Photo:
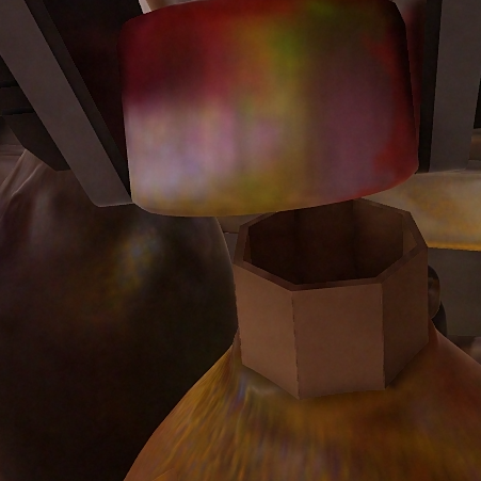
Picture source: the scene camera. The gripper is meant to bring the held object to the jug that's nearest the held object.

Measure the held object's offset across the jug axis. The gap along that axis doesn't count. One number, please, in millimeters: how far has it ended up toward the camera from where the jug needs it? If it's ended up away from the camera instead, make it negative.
+10.3 mm
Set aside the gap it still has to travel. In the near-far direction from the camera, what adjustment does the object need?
Move it farther from the camera.
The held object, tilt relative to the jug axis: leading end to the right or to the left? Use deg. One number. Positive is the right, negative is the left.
+1.2
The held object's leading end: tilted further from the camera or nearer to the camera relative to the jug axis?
Nearer
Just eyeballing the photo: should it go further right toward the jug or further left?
It should go further right.
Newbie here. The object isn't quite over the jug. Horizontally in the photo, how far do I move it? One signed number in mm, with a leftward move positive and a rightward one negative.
-6.3 mm
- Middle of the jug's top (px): (328, 235)
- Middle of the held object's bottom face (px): (280, 185)
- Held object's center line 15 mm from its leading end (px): (270, 70)
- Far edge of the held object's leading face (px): (284, 167)
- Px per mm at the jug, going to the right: 6.5
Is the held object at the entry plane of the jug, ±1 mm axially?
No
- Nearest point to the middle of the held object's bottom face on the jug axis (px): (324, 156)
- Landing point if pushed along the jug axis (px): (287, 275)
